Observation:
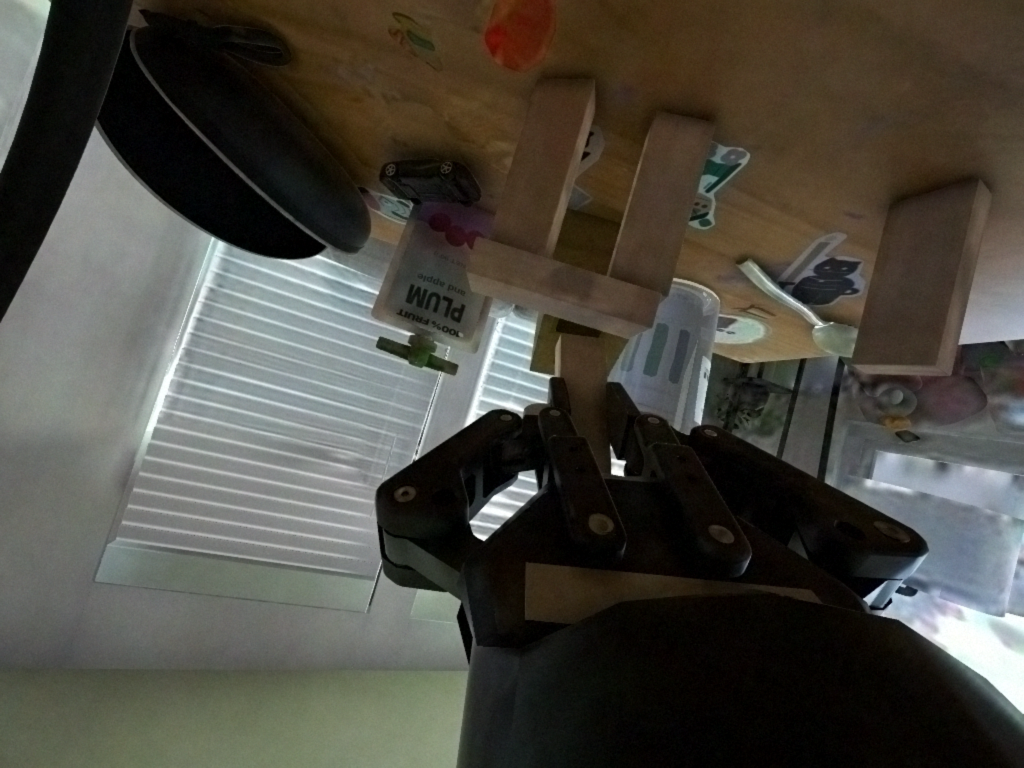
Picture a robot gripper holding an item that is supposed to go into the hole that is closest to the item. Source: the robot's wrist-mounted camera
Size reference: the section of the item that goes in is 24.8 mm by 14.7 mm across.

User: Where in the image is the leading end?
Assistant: (579, 342)
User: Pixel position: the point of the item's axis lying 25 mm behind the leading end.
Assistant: (580, 382)
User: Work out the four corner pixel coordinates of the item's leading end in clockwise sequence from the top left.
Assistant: (561, 332), (606, 338), (597, 351), (555, 346)
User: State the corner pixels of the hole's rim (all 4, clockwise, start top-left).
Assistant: (561, 311), (607, 319), (597, 339), (555, 331)
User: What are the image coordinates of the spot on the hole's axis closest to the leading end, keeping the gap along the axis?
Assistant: (579, 347)
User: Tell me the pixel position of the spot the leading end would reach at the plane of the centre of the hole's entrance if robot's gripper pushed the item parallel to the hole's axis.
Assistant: (580, 320)
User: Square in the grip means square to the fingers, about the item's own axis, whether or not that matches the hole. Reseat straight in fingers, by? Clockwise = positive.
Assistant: -5°
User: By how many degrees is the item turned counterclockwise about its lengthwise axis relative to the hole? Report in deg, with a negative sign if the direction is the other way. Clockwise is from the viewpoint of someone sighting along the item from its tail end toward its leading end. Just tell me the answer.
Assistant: -1
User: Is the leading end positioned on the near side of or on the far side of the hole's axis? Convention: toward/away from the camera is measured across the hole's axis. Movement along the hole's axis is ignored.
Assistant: Near side
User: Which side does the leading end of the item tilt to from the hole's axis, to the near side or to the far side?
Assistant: Near side
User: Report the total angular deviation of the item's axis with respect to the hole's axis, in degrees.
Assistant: 11
